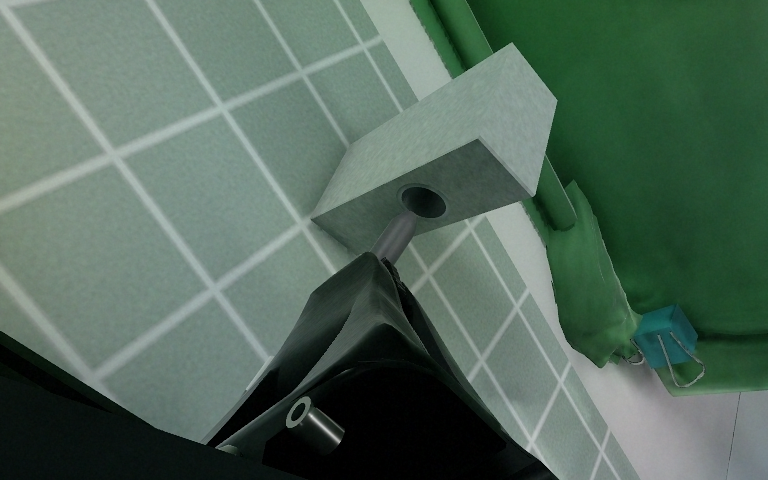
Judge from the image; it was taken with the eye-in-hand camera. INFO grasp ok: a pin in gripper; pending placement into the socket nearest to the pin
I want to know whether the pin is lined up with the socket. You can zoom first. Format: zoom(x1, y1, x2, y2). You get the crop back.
zoom(360, 160, 480, 280)
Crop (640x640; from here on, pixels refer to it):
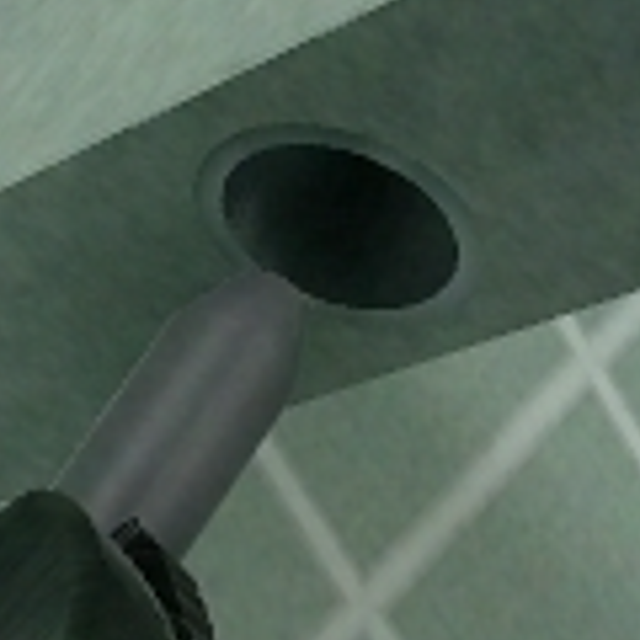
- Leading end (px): (277, 290)
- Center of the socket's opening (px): (338, 229)
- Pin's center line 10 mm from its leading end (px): (183, 427)
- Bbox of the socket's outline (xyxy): [221, 143, 458, 309]
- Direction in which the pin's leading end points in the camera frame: [0.53, -0.76, 0.38]
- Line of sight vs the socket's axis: 53.0°
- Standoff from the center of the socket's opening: 4.2 mm
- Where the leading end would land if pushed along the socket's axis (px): (300, 234)

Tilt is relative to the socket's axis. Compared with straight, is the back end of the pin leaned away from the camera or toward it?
Away from the camera

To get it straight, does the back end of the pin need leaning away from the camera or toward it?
Toward the camera

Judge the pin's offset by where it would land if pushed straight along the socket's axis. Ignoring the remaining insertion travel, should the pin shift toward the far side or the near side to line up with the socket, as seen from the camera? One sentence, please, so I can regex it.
It should shift toward the near side.

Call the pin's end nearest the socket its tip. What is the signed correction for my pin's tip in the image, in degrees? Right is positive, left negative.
-11.3°

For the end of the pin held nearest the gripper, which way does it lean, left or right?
left
